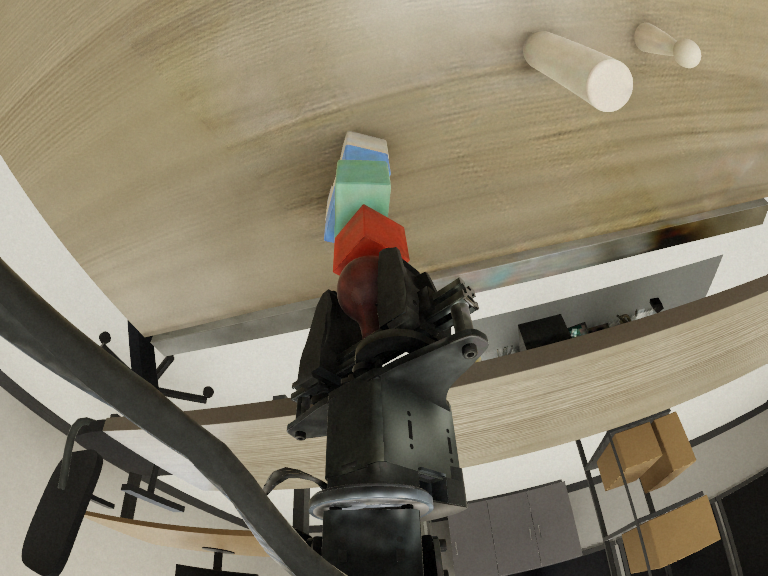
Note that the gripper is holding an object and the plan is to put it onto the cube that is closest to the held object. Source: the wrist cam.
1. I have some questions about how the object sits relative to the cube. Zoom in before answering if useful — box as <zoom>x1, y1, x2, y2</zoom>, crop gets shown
<zoom>280, 220, 420, 360</zoom>
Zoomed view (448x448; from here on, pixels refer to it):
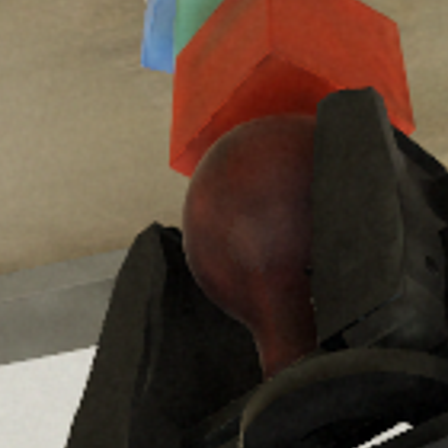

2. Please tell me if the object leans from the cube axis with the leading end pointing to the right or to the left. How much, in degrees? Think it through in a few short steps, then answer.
Leading end at [288, 182]
30 mm back along its center line: [293, 330]
If it were straight, that would be at [295, 329]
The difference has a component of 1.6 px to the left
At about 7.24 px/mm, that's 1.6 / 7.24 = 0.2 mm
Its rear end leans asin(0.2 / 30) = 0° that way
So: 0°

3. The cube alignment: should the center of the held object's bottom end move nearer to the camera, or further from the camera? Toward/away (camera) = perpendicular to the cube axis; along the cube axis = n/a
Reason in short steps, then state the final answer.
Leading end at [288, 182], cube at [289, 150]
Gap along the axis ≈ 5.5 mm
Pushed straight on, it lands at [287, 158]
Its miss has a component of 8.1 px further from the camera
Scale that way ≈ 4.76 px/mm
Offset = 8.1 / 4.76 = 1.7 mm
So: Nearer
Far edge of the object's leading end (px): [291, 247]
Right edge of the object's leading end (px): [381, 178]
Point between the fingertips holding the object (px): [285, 194]
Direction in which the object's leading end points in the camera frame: [-0.05, -0.70, 0.71]
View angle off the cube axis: 41°
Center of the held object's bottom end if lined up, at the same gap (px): [290, 173]
